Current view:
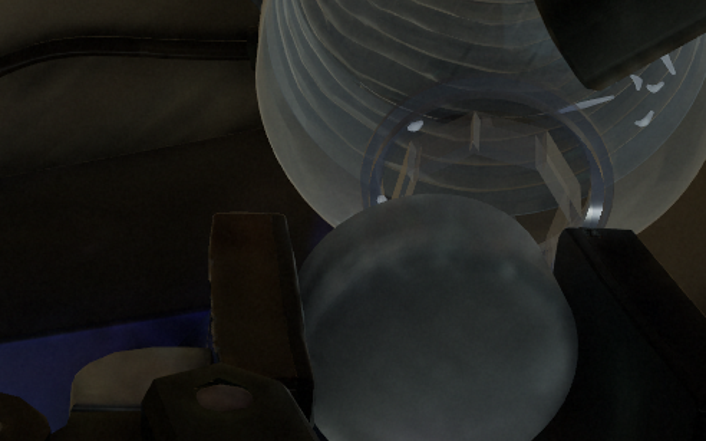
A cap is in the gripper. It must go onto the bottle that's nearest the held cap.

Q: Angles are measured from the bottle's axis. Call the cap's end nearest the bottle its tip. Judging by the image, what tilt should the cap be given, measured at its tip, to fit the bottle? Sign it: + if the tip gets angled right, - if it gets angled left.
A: 12°
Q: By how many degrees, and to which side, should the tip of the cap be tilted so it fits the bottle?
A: 12° to the right
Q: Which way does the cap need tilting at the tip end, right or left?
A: Right
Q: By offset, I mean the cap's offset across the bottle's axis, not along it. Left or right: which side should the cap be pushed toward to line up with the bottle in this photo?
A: right
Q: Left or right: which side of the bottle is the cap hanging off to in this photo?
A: left
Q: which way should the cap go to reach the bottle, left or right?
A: right
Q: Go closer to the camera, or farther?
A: Farther.
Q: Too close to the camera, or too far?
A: Too close.
